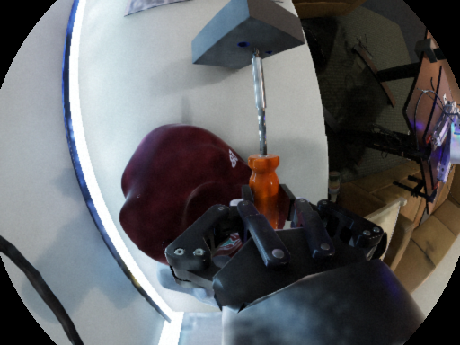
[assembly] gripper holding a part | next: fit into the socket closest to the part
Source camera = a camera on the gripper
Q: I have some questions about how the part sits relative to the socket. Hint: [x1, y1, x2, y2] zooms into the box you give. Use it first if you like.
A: [190, 20, 290, 120]
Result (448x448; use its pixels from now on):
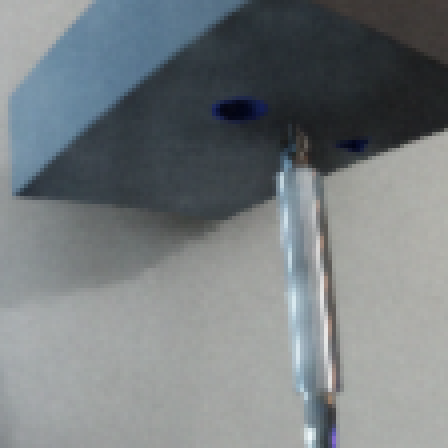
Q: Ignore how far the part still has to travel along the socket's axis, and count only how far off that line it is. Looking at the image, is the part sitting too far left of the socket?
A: No
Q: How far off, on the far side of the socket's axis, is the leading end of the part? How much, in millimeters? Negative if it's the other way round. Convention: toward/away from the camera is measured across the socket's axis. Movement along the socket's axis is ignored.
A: -5.2
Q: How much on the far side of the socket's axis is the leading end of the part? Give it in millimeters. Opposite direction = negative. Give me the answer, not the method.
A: -5.2
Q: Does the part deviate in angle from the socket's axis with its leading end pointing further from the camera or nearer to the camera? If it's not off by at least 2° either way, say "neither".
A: neither
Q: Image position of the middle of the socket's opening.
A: (239, 110)
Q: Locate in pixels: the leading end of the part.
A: (292, 124)
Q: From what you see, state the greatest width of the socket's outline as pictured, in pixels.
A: 48
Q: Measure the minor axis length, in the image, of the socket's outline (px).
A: 20
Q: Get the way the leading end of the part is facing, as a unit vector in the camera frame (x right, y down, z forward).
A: [-0.08, -0.96, -0.28]
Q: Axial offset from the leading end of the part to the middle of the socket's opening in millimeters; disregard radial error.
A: 7.3 mm
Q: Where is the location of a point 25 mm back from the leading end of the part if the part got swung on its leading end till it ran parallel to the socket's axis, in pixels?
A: (303, 229)
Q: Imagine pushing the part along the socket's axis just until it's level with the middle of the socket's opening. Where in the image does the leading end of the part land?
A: (288, 96)
